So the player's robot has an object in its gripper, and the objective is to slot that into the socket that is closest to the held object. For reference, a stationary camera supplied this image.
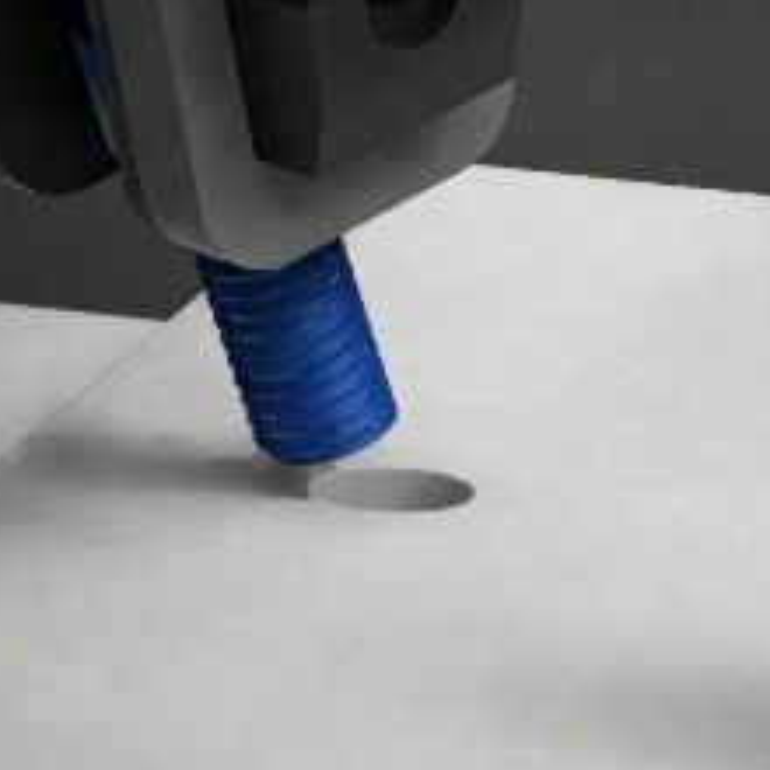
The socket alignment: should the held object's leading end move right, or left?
right
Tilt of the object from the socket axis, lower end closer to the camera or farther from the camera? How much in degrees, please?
15° farther
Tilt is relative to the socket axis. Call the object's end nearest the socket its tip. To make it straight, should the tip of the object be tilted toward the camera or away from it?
The tip should be tilted 15° toward the camera.
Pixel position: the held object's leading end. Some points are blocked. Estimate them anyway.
(327, 427)
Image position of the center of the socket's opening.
(392, 487)
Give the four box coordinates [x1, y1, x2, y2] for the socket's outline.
[310, 465, 472, 510]
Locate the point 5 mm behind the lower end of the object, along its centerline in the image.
(302, 352)
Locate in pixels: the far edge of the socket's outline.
(392, 465)
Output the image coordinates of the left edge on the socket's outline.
(310, 484)
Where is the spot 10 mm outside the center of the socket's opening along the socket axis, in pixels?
(398, 314)
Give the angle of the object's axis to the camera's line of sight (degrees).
61
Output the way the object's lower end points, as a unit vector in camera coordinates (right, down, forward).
[0.23, 0.82, 0.52]
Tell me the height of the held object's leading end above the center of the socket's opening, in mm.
3.6
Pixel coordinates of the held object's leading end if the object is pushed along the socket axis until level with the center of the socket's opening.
(324, 488)
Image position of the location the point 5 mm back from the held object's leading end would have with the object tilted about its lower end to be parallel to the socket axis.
(330, 340)
